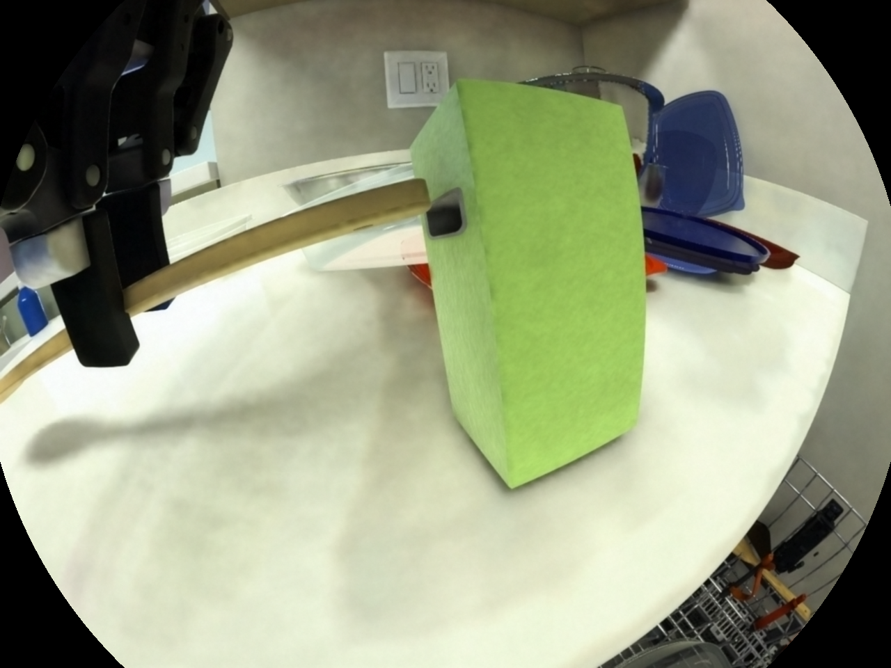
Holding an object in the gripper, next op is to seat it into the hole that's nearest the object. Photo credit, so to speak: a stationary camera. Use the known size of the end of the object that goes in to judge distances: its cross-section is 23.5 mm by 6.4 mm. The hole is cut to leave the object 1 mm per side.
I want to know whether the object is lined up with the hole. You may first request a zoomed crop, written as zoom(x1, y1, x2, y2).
zoom(0, 0, 510, 510)
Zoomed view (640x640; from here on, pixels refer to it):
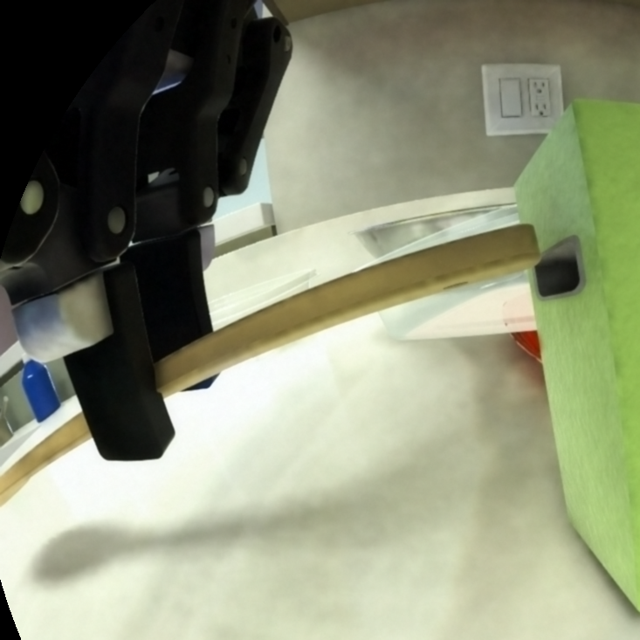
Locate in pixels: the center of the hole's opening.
[553, 273]
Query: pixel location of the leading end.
[533, 248]
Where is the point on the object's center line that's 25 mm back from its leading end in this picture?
[395, 283]
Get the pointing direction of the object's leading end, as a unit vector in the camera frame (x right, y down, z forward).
[0.95, -0.26, 0.14]
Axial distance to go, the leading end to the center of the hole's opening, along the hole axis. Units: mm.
4.4 mm
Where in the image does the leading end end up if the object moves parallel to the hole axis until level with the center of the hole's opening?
[556, 245]
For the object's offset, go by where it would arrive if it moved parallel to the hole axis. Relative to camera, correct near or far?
Far
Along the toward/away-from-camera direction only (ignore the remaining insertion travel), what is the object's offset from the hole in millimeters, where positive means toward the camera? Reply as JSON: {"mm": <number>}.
{"mm": 3.7}
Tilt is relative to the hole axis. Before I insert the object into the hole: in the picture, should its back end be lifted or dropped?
Lifted
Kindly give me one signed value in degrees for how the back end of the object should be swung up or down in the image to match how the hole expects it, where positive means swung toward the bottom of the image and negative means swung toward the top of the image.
-4°
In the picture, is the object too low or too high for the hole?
It's too high in the picture.
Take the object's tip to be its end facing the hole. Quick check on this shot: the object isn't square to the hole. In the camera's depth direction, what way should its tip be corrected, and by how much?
Away from the camera, 6°
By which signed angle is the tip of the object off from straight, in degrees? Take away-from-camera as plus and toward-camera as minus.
-6°
